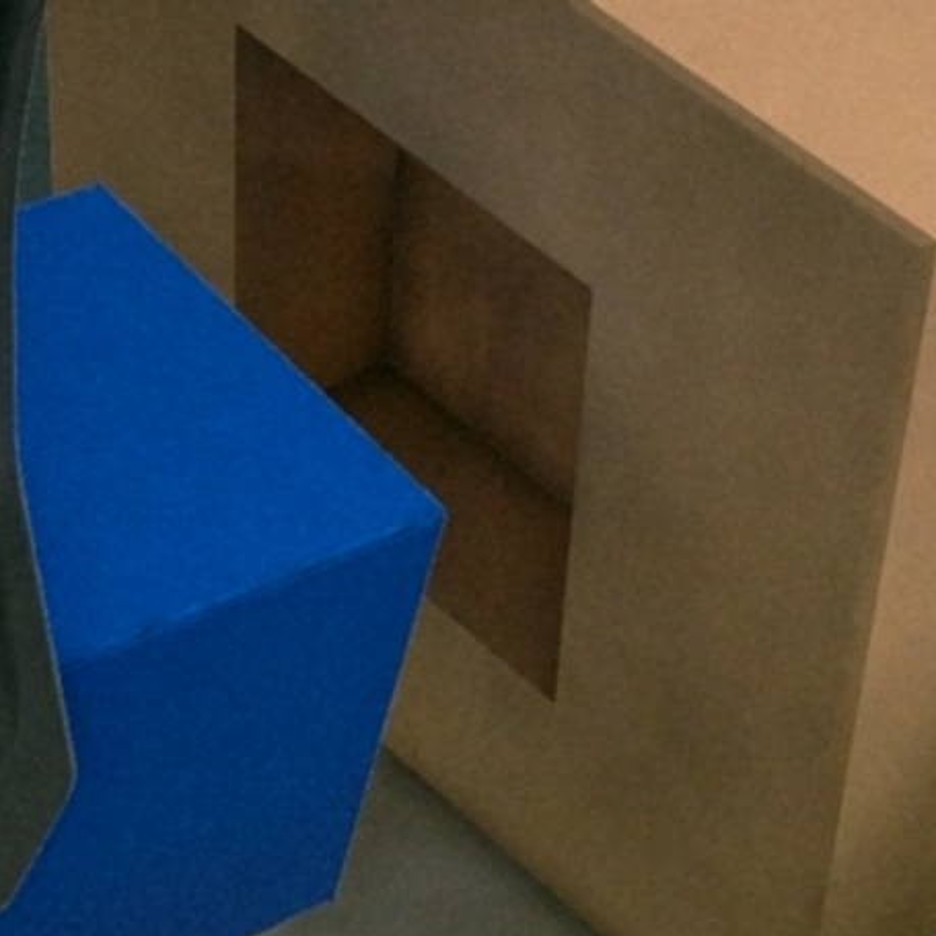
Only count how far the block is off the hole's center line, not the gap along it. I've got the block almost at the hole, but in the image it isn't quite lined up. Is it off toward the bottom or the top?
bottom
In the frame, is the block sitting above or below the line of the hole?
Below
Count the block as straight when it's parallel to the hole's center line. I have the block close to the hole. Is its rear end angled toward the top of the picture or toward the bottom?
Top
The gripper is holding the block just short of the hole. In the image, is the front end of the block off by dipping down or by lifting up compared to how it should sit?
down
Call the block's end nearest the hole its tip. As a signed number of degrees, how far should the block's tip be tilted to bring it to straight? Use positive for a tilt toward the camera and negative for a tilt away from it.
+6°
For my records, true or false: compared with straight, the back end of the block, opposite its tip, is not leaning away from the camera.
True
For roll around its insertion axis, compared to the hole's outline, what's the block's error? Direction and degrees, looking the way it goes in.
Clockwise 6°
